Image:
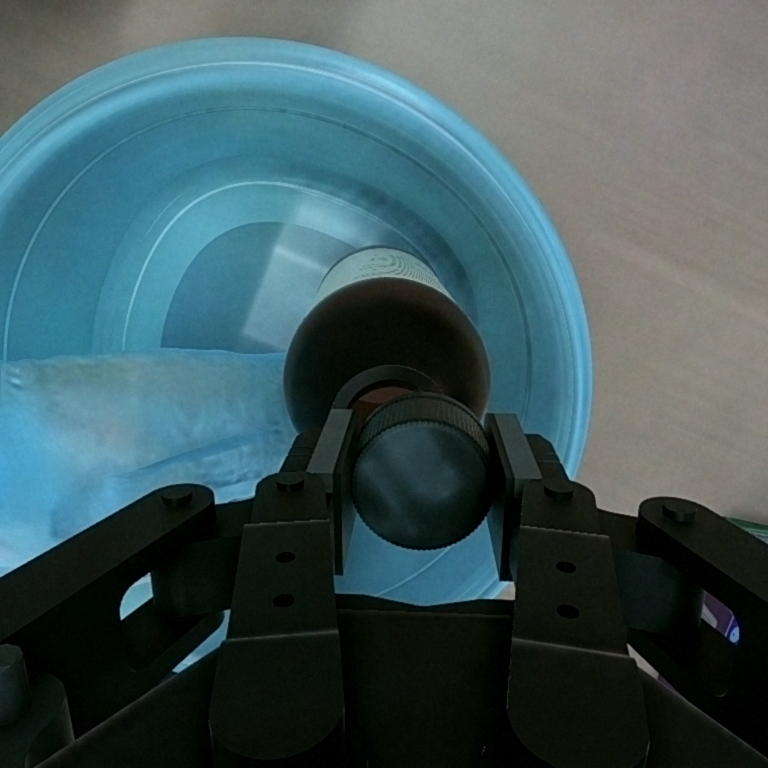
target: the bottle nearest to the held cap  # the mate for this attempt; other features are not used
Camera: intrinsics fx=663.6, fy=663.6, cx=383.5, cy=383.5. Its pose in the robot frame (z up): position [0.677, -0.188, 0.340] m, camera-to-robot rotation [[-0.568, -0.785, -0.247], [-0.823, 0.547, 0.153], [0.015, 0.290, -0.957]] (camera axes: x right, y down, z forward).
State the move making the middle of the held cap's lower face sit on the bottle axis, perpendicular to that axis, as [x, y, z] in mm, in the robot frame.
[3.1, 6.0, 0.0]
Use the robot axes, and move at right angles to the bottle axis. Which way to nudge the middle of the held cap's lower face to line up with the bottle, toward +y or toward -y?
+y
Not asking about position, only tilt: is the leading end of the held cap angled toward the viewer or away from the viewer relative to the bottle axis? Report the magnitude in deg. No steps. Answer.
1° away
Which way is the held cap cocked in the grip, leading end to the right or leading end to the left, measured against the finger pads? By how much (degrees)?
0°
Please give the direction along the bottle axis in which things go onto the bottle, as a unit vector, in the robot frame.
[0.00, 0.00, -1.00]
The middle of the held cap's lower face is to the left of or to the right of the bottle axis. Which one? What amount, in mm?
6.8 mm right
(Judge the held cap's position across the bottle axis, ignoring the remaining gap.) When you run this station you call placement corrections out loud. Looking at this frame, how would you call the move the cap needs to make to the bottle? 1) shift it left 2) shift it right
1
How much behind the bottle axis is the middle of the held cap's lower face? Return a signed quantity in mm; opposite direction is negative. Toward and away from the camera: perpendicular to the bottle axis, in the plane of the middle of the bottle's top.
0.0
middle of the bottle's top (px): (390, 424)
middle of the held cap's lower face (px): (422, 455)
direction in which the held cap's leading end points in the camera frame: [0.06, -0.29, 0.96]
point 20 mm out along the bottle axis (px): (392, 454)
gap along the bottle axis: 22.6 mm
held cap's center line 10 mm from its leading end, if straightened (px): (425, 473)
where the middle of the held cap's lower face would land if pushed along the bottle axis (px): (416, 421)
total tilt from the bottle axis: 4°
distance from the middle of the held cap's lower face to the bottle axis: 6.8 mm
